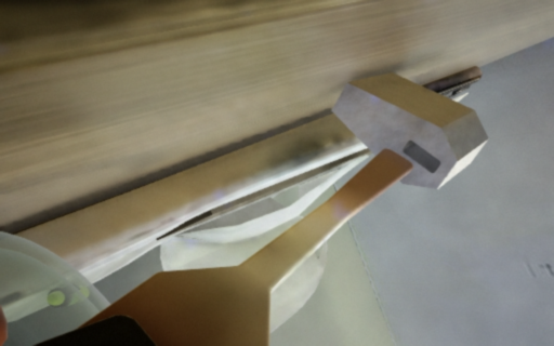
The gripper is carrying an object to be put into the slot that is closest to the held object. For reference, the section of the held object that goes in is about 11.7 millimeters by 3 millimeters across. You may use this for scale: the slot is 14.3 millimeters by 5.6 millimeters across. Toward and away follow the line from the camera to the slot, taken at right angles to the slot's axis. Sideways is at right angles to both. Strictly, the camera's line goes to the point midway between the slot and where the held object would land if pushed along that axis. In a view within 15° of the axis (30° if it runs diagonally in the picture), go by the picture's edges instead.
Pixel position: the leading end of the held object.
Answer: (398, 158)

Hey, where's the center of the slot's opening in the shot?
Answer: (421, 156)

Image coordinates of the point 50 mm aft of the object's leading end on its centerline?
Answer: (348, 200)

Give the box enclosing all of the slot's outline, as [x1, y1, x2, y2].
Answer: [401, 139, 442, 174]

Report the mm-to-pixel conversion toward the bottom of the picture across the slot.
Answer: 2.8

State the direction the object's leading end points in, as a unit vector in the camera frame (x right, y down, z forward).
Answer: [0.44, -0.25, 0.86]

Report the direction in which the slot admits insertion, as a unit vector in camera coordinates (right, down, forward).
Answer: [0.52, -0.21, 0.83]

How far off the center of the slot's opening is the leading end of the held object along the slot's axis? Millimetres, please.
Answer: 18.4 mm

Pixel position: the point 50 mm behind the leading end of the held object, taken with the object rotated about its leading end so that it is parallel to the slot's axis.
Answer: (333, 194)

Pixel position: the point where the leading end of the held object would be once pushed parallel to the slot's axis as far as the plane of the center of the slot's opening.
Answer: (416, 148)

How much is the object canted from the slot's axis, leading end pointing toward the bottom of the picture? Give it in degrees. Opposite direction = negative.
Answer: -4

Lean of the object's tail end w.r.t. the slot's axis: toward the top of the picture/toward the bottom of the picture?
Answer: Down

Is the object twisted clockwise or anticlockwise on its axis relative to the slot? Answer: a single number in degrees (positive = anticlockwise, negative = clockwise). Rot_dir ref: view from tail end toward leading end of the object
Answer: 4

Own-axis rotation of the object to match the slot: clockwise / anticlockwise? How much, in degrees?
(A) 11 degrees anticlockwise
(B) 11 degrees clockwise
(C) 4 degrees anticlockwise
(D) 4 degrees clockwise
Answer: D

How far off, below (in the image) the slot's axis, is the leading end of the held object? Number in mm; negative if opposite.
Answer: -3.3

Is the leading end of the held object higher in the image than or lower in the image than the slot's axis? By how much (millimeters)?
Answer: Higher, 3.3 mm

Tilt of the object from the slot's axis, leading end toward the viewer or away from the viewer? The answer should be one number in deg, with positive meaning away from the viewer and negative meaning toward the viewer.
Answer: 3

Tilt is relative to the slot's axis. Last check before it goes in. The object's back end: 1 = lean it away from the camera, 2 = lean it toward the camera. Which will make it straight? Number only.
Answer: 1
